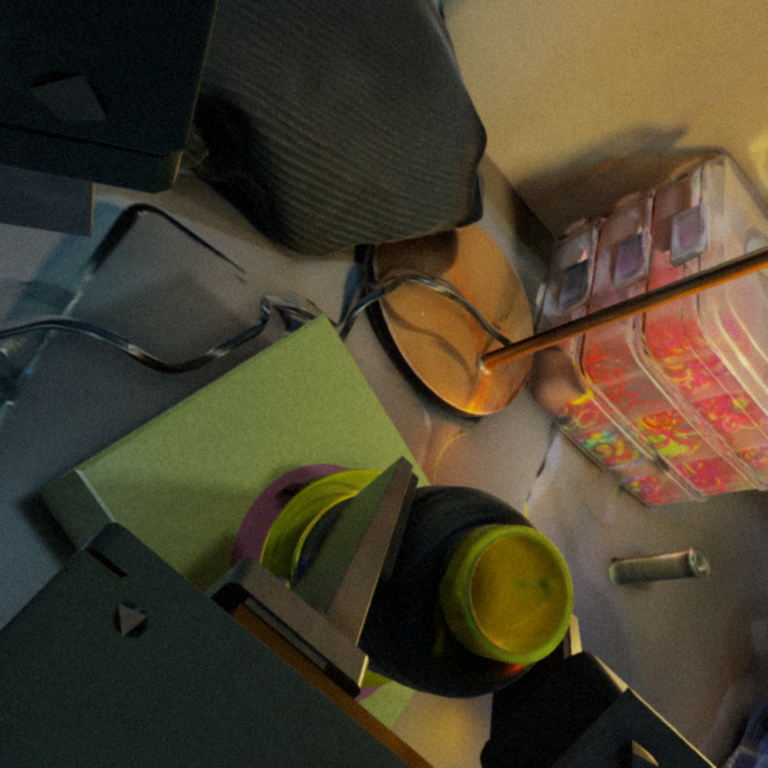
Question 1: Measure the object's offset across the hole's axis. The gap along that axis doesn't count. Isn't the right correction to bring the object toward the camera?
Yes
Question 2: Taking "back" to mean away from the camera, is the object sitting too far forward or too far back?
too far back
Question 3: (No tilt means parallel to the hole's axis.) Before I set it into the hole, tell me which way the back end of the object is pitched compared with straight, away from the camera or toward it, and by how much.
Toward the camera by 19.0°
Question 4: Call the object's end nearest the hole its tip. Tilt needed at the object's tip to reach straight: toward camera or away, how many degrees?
Toward, 19.0°
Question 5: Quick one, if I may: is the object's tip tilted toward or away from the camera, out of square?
Away
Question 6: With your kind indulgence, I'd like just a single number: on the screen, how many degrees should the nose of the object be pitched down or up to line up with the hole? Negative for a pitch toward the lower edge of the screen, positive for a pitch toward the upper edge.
-4.3°
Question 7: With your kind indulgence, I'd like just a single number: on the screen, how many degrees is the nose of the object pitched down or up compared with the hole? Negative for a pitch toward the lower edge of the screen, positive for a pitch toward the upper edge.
+4.3°
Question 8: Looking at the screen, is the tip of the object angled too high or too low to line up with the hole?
Too high
